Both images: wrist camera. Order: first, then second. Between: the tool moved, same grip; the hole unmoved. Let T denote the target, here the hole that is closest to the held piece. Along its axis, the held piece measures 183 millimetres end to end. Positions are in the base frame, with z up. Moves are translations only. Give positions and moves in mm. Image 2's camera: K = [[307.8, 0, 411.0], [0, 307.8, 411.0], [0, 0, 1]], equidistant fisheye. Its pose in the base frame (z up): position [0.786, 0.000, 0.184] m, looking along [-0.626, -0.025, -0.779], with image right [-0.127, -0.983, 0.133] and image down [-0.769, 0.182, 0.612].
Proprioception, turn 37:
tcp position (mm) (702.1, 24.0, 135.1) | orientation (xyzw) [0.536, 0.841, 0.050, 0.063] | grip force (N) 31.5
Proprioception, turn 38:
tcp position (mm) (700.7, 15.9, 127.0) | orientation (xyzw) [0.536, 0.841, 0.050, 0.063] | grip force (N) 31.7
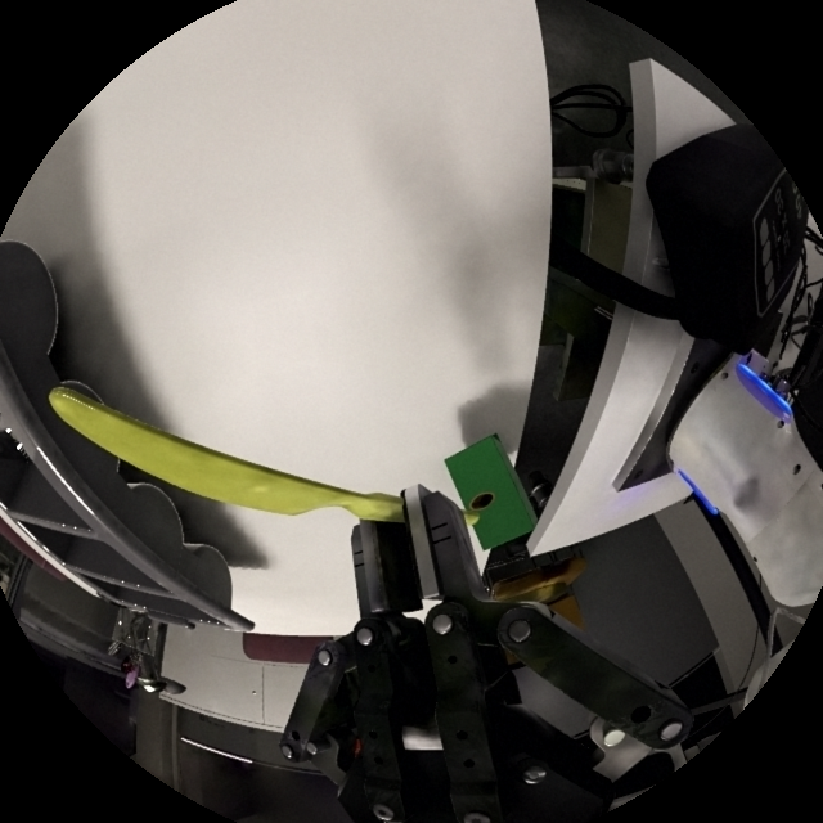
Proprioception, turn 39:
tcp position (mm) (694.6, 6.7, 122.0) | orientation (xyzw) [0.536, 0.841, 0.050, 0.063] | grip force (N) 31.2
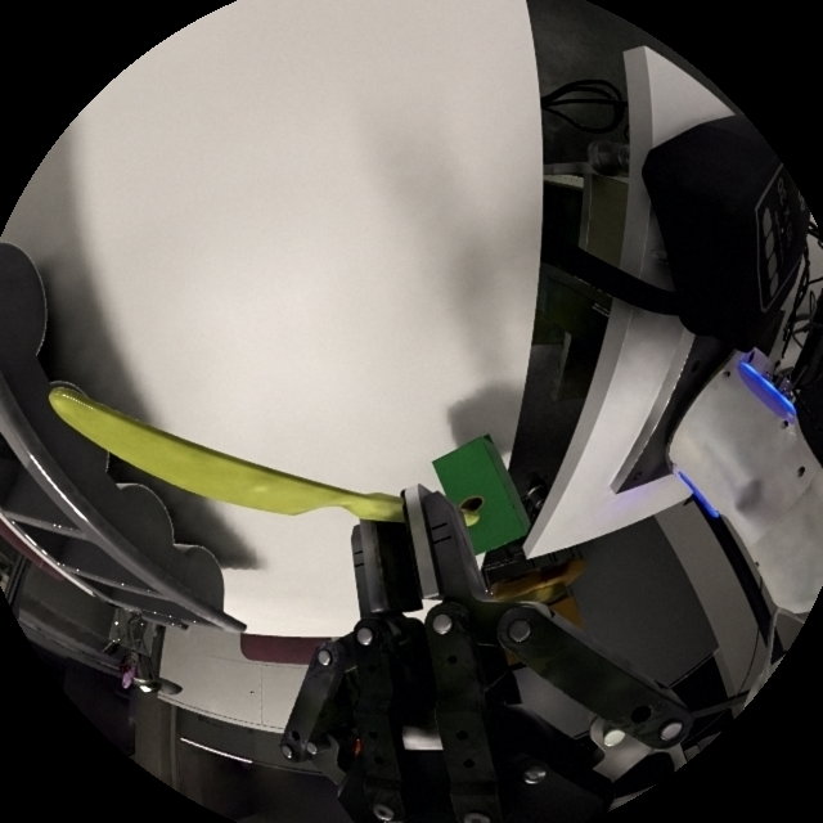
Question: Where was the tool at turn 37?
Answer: (702.1, 24.0, 135.1)
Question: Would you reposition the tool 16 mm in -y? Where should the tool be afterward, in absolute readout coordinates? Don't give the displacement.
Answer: (694.6, -9.3, 122.0)
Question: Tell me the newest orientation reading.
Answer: [0.536, 0.841, 0.050, 0.063]
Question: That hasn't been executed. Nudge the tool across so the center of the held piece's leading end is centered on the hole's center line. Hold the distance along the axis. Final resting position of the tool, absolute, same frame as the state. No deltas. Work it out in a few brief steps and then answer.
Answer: Now at (694.6, 6.7, 122.0)
Move by (3.1, 3.3, -7.4)
x: 694.6 + 3.1 = 697.7
y: 6.7 + 3.3 = 10.0
z: 122.0 - 7.4 = 114.6
Answer: (697.7, 10.0, 114.6)
